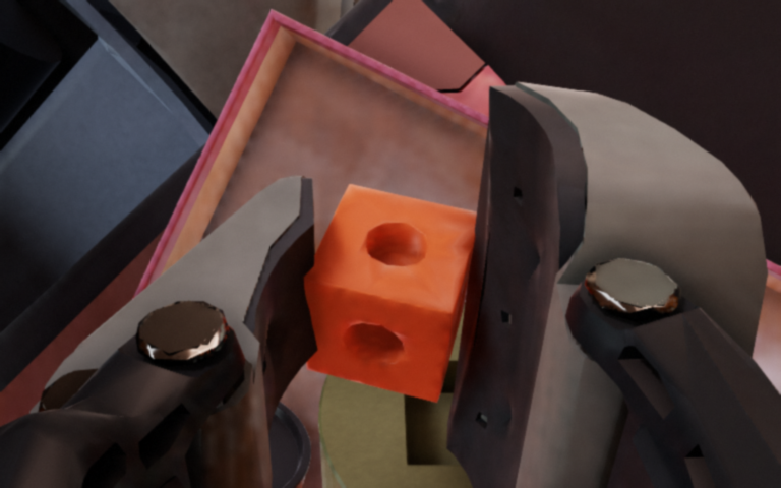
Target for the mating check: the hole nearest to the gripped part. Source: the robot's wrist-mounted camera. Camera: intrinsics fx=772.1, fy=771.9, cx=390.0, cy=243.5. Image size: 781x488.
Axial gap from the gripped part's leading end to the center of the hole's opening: 36 mm
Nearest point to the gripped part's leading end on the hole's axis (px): [486, 288]

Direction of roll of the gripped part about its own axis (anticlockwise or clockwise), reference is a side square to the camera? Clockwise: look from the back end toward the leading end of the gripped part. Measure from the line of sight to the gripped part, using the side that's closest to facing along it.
Clockwise
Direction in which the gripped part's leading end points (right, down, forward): [-0.06, 0.71, 0.70]

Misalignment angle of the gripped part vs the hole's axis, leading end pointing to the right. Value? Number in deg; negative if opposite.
-1.3

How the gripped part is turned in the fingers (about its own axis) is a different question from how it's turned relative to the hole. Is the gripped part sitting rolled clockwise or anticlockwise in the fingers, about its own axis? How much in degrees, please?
15.6° clockwise
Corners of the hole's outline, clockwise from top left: [402, 360], [516, 360], [533, 464], [406, 465]

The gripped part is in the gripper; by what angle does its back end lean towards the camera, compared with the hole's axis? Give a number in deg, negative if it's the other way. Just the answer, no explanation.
-0.6
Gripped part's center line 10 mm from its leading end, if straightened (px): [391, 292]

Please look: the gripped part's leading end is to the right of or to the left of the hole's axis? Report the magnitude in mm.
14 mm left

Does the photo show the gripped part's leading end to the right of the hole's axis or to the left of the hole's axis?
Left

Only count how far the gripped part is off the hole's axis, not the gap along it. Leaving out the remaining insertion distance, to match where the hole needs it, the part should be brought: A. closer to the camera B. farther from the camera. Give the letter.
B

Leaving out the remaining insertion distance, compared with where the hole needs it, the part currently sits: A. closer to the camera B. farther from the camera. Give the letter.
A

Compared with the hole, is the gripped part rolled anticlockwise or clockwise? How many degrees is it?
16.4° clockwise

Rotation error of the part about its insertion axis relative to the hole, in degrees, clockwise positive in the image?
+16.4
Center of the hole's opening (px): [464, 409]
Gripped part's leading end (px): [389, 335]
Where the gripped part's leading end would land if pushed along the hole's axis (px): [383, 454]
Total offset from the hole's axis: 19 mm
